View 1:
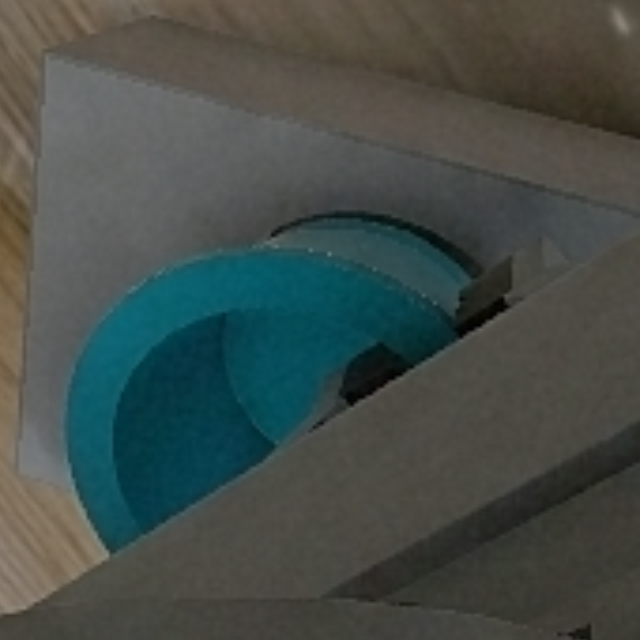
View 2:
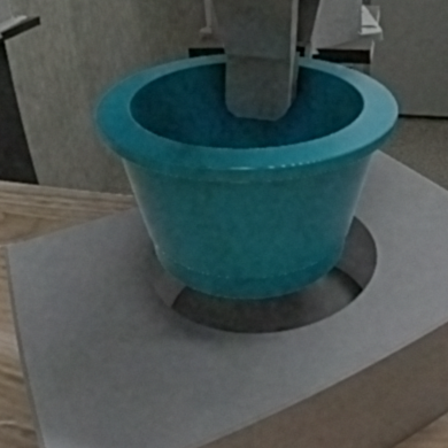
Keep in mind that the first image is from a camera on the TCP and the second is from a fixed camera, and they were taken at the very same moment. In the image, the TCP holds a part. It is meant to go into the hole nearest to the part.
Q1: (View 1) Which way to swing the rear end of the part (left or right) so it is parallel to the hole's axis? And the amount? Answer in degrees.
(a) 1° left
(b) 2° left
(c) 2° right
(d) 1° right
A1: b
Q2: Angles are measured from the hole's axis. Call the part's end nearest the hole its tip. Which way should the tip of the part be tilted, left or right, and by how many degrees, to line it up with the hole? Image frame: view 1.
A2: Right, 2 degrees
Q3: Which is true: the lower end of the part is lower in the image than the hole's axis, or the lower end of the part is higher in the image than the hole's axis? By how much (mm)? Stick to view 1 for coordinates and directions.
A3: 5 mm higher
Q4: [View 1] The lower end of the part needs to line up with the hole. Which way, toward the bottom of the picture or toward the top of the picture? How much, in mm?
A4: 5 mm down
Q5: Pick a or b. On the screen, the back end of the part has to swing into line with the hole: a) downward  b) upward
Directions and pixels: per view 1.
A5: b
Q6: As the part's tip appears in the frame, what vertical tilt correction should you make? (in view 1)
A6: Tip tilted down
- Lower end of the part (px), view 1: [356, 357]
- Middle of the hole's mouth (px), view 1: [362, 376]
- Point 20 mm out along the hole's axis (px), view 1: [331, 424]
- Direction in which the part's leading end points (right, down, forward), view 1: [0.27, -0.43, 0.86]
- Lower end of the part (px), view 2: [249, 235]
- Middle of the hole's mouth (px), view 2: [262, 251]
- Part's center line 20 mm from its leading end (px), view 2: [247, 174]
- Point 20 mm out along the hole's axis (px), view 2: [257, 191]
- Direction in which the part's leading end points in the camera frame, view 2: [-0.03, 0.89, 0.45]
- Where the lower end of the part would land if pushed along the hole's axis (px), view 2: [250, 244]
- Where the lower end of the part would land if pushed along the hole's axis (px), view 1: [361, 350]
